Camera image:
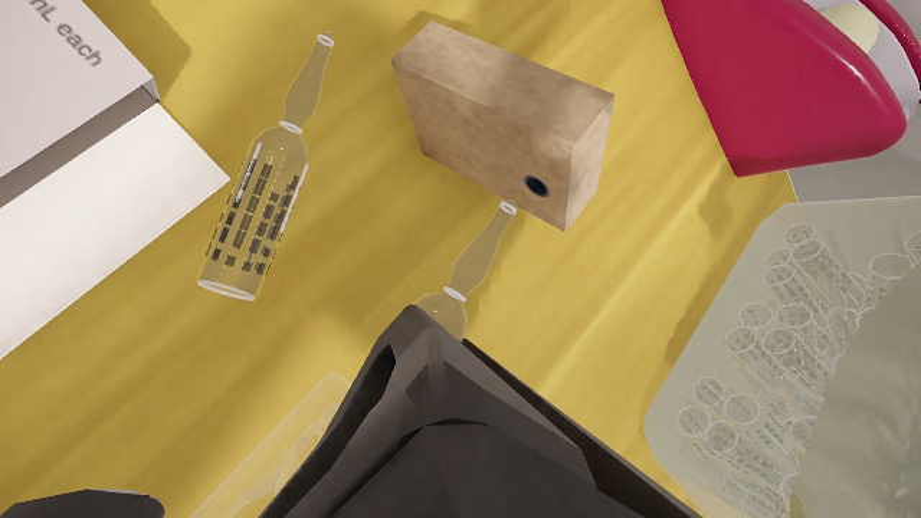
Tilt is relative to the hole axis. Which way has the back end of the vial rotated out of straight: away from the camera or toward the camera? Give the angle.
Away from the camera, 3°
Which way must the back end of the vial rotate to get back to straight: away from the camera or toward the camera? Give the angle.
Toward the camera, 3°
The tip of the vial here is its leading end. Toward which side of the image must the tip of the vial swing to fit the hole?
Right
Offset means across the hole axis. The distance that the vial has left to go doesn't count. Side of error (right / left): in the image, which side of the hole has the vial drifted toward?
Left
